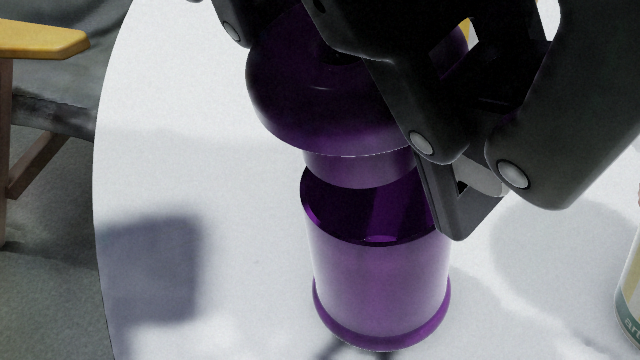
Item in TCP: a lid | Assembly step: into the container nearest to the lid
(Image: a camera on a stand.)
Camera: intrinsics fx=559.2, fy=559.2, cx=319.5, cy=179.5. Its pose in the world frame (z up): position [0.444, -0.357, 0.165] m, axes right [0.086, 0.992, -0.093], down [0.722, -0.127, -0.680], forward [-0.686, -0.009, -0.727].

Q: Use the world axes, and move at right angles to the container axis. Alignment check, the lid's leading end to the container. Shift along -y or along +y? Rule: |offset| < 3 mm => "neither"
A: +y
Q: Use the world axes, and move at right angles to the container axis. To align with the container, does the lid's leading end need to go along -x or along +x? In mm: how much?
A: -x, 5.4 mm
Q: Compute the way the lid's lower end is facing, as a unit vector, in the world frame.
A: [0.01, 0.03, -1.00]
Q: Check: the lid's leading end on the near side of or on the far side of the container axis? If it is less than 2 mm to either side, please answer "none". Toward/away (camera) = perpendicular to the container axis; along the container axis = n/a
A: near side
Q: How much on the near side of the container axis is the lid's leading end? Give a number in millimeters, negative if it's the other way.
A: 5.9
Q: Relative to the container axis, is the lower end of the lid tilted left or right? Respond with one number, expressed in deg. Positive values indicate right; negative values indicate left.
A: 2
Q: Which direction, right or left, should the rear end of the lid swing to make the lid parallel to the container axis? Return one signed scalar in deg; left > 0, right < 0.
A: -2
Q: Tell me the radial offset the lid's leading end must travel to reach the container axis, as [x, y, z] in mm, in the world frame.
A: [-5.4, 4.1, 0.0]
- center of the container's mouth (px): (377, 182)
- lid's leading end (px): (362, 143)
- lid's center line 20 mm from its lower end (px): (356, 74)
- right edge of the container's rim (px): (452, 179)
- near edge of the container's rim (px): (380, 242)
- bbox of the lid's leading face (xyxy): [301, 104, 424, 188]
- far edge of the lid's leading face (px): (361, 104)
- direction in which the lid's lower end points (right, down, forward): [0.12, 0.68, 0.72]
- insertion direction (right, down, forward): [0.09, 0.68, 0.73]
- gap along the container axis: 20.3 mm
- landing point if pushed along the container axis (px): (365, 199)
